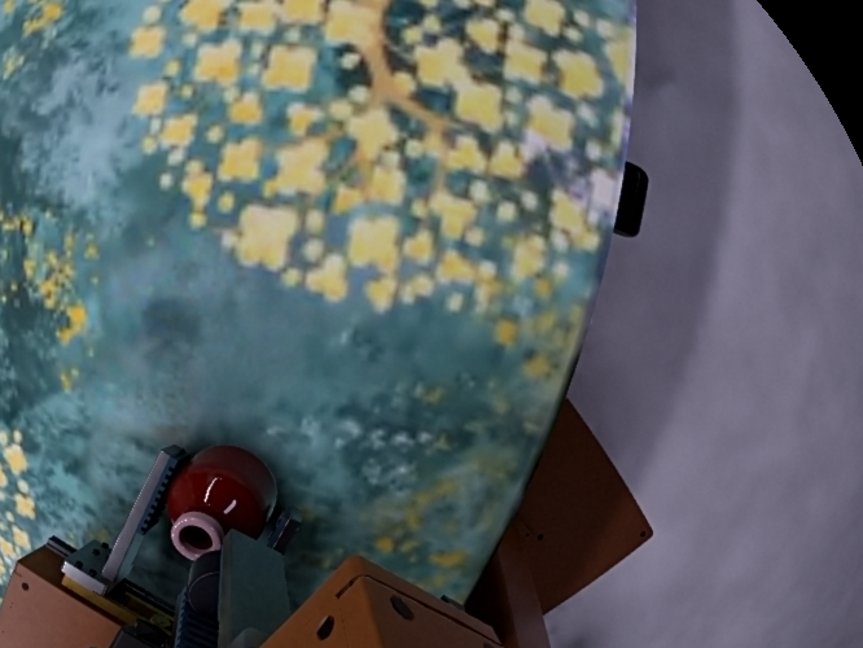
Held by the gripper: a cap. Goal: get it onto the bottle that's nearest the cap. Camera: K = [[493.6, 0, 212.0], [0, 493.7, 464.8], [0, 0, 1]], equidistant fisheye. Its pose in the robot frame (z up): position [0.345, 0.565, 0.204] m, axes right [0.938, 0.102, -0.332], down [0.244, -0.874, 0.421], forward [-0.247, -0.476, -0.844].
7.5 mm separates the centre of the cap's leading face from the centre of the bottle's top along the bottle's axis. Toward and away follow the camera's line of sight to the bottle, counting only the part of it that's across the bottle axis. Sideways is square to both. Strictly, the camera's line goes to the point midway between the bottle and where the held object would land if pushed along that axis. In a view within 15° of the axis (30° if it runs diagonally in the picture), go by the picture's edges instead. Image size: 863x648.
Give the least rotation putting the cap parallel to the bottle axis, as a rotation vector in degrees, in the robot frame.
[1, -14, 0]

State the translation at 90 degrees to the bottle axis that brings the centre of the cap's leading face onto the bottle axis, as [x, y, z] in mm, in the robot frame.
[-15.2, 6.7, 0.0]

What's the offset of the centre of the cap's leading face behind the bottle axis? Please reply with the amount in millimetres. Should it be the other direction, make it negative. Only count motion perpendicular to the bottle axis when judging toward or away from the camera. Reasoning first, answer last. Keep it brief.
Leading end at x=222, y=575, bottle at x=195, y=541
Gap along the axis ≈ 7.5 mm
Pushed straight on, it lands at x=228, y=564
Its miss has a component of 3.1 px away from the viewer
Scale that way ≈ 1.84 px/mm
Offset = 3.1 / 1.84 = 1.7 mm
Answer: 1.7

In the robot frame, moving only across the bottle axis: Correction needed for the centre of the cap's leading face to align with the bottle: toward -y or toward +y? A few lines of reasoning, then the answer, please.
Move to the right ≈ -16.5 mm, along [0.95, -0.31, 0.00]
Move away from the viewer ≈ -1.7 mm, along [-0.31, -0.95, 0.00]
y: -16.5 × -0.31 + -1.7 × -0.95 = 6.7 mm
Answer: +y

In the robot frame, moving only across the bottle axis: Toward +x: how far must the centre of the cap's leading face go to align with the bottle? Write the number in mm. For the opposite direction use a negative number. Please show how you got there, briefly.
Move to the right ≈ -16.5 mm, along [0.95, -0.31, 0.00]
Move away from the viewer ≈ -1.7 mm, along [-0.31, -0.95, 0.00]
x: -16.5 × 0.95 + -1.7 × -0.31 = -15.1 mm
Answer: -15.1

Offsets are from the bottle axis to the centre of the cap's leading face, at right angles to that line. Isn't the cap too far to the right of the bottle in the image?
Yes

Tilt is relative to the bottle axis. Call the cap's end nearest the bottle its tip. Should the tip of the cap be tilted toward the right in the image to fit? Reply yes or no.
yes

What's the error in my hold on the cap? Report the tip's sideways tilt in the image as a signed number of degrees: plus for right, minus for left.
-13°
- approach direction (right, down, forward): [0.33, -0.42, 0.84]
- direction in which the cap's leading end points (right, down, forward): [0.08, -0.45, 0.89]
